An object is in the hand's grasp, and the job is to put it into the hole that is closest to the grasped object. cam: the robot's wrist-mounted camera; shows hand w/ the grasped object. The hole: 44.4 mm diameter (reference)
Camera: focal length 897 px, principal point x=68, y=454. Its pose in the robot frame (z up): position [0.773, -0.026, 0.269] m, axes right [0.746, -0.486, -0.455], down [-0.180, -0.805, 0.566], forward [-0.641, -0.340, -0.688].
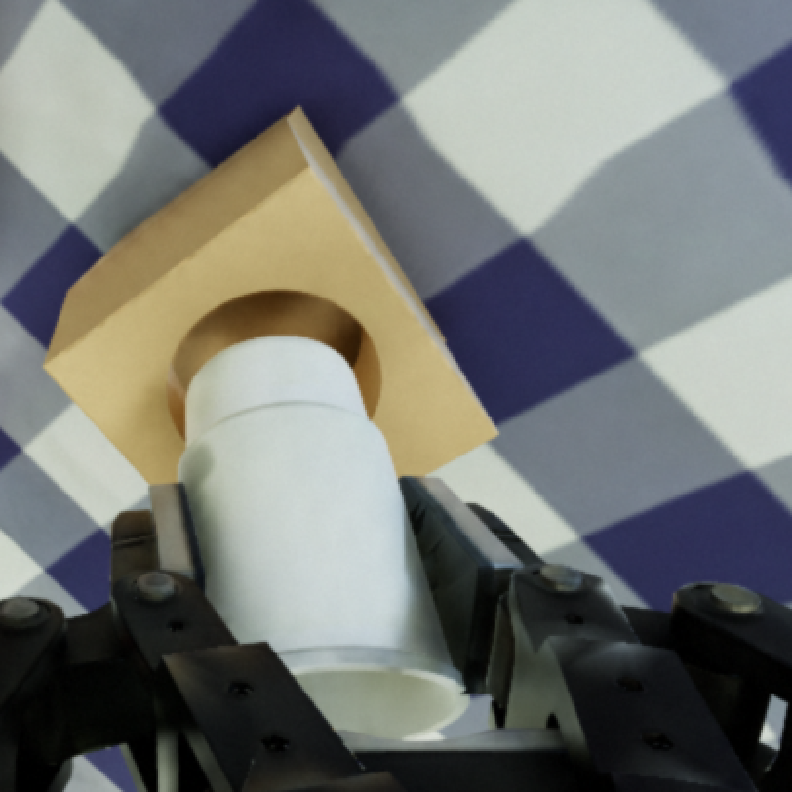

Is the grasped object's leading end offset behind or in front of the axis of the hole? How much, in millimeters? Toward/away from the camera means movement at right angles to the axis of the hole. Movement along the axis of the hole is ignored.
In front, 5.8 mm

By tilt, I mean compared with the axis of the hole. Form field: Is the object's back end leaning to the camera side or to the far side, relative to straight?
The back end leans 26° to the far side.

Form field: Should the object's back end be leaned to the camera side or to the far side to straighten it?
The back end should be leaned 26° to the camera side.

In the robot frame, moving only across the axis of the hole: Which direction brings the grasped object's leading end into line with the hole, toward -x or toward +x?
-x

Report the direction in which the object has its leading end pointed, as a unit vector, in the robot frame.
[-0.21, 0.48, -0.85]

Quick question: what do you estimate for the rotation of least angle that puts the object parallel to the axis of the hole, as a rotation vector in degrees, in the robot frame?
[-23, 7, 10]

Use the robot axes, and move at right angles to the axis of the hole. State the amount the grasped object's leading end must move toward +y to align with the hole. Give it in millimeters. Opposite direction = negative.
-5.8
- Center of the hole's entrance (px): x=272, y=389
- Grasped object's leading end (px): x=266, y=379
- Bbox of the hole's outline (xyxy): [166, 289, 381, 478]
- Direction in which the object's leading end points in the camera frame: [0.00, -0.83, 0.56]
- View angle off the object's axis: 52°
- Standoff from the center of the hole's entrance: 6.4 mm
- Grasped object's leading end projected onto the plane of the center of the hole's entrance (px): x=264, y=365
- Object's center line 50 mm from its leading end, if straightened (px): x=289, y=518
